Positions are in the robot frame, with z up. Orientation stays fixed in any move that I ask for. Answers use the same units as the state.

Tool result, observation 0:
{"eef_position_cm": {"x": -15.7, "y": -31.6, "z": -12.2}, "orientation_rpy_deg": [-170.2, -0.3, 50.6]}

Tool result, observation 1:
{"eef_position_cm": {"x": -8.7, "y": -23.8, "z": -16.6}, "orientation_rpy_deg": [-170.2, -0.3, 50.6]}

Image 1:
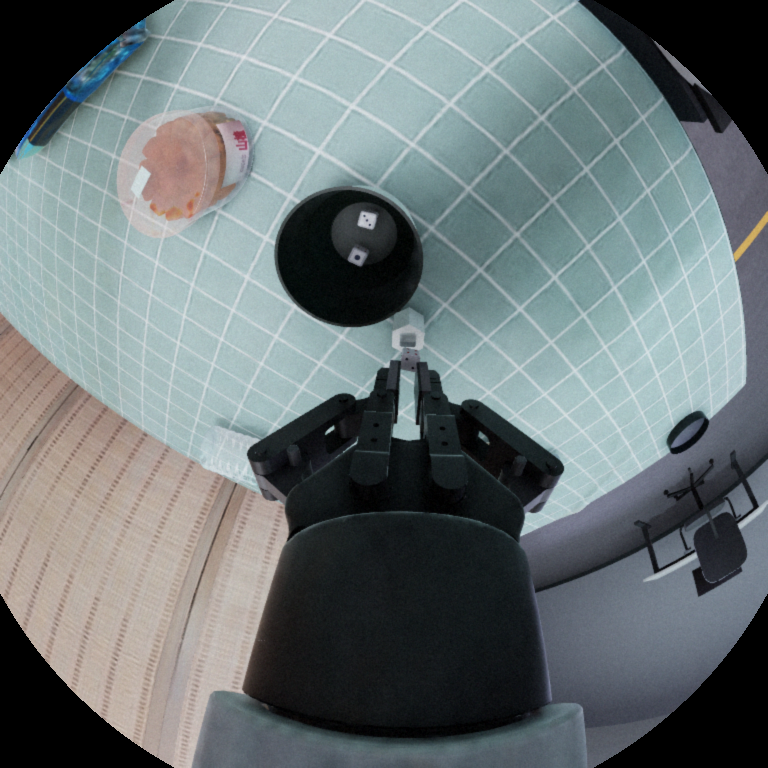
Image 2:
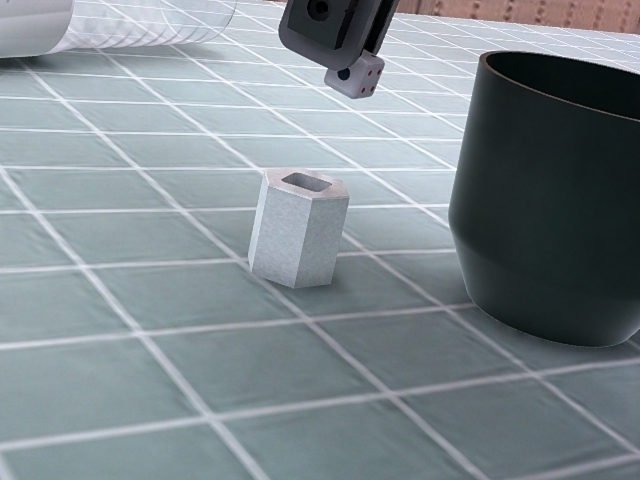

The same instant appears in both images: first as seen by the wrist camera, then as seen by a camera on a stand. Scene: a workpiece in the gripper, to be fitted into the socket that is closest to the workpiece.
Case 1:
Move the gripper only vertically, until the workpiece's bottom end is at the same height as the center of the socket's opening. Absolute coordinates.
{"x": -8.7, "y": -23.8, "z": -19.5}
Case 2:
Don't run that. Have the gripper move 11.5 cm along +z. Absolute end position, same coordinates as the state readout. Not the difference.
{"x": -8.7, "y": -23.8, "z": -5.1}
